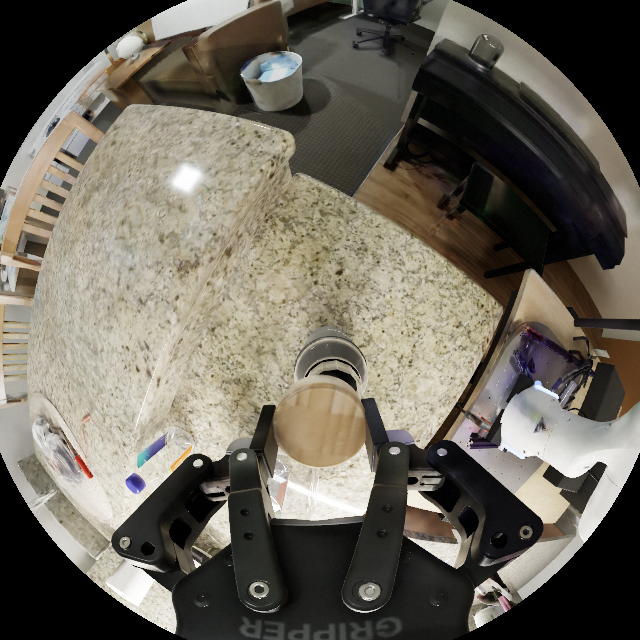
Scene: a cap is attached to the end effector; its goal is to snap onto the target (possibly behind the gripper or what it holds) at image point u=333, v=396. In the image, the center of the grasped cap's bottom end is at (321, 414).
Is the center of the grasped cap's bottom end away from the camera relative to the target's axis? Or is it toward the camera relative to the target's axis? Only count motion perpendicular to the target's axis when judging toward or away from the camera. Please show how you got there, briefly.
Leading end at (321, 414), target at (333, 396)
Gap along the axis ≈ 27.7 mm
Pushed straight on, it lands at (321, 398)
Its miss has a component of 1.6 px away from the camera
Scale that way ≈ 1.31 px/mm
Offset = 1.6 / 1.31 = 1.2 mm
Answer: away
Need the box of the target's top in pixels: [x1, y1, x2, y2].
[303, 367, 363, 422]
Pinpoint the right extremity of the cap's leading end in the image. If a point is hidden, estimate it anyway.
(362, 412)
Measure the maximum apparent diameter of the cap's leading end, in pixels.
83 px
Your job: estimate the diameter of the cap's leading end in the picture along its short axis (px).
75 px
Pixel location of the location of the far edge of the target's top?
(334, 423)
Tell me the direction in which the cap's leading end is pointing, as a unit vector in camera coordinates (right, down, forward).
[0.02, 0.02, 1.00]
